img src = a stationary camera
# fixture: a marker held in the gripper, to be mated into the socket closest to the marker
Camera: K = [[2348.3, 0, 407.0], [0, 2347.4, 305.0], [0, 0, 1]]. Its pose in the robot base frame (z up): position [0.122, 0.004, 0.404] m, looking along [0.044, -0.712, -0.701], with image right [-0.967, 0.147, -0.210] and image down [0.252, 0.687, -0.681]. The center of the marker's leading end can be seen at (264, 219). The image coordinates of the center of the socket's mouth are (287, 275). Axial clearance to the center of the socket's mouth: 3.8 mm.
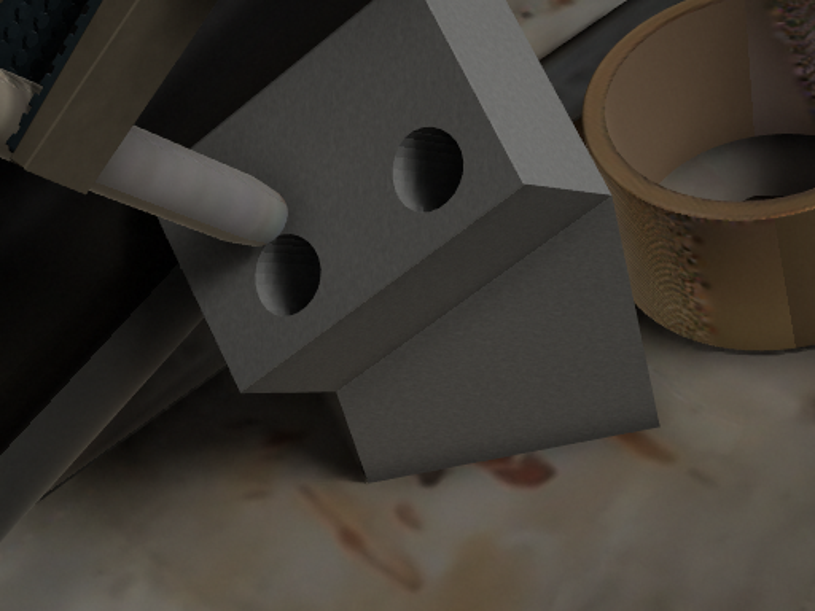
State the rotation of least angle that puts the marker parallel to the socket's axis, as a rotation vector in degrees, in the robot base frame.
[-5, 8, -2]

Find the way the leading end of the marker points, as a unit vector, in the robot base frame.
[-0.35, -0.45, -0.82]

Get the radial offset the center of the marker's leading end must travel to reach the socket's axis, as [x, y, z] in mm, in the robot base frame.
[0.2, 10.5, -7.6]

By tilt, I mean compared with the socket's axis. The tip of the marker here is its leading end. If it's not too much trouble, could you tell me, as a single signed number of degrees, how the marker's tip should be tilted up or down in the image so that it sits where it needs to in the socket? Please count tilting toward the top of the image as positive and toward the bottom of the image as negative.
+8°

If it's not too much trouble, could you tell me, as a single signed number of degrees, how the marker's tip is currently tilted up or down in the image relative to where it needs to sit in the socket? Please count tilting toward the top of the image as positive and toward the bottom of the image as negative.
-8°

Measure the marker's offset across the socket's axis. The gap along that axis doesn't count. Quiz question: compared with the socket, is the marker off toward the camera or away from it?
Away from it

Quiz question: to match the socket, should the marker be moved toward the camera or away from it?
Toward it

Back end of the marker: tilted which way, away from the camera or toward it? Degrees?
Toward the camera, 5°

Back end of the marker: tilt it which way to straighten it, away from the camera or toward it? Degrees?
Away from the camera, 5°

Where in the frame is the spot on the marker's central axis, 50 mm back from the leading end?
(141, 172)

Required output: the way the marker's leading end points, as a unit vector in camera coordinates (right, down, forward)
[0.45, 0.16, 0.88]

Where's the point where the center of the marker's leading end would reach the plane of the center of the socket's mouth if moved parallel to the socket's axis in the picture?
(275, 220)
